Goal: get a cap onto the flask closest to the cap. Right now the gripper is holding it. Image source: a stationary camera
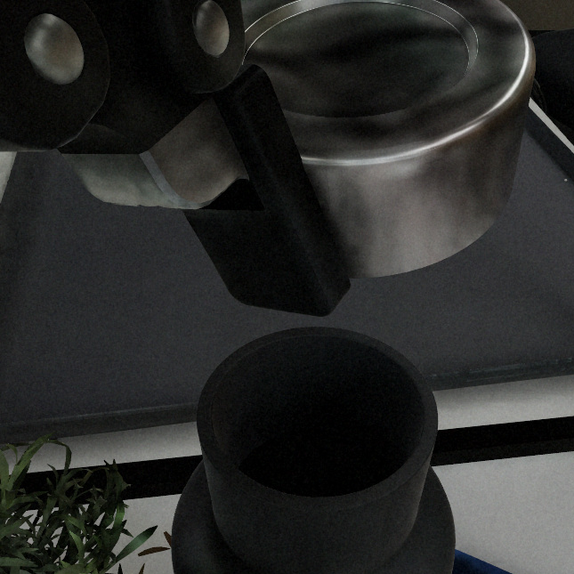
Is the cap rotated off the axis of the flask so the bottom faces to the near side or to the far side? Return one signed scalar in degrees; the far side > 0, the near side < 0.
9.3
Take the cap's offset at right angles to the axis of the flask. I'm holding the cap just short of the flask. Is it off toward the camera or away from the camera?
It's off away from the camera.
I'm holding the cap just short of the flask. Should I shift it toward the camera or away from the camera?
I should shift it toward the camera.
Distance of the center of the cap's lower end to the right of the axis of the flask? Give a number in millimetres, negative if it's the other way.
5.6
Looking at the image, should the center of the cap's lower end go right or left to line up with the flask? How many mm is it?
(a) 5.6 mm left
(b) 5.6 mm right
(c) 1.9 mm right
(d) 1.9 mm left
a
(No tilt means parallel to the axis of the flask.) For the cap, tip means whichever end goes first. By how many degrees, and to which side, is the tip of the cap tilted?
6.4° to the right
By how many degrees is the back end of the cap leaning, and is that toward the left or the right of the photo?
6.4°, toward the left.
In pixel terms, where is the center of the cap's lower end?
[360, 171]
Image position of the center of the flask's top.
[318, 406]
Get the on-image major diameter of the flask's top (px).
243 px
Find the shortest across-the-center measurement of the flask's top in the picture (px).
185 px
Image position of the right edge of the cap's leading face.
[512, 166]
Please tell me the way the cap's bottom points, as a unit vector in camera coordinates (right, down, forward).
[0.06, 0.57, 0.82]
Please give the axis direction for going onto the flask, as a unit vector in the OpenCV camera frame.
[-0.05, 0.69, 0.72]
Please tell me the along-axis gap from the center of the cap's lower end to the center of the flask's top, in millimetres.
36.6 mm
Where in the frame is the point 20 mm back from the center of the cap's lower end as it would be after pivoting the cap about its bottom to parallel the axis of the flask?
[368, 57]
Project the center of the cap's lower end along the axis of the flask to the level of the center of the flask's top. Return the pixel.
[349, 318]
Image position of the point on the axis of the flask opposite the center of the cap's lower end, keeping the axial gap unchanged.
[323, 253]
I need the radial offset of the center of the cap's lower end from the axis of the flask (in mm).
27.6 mm
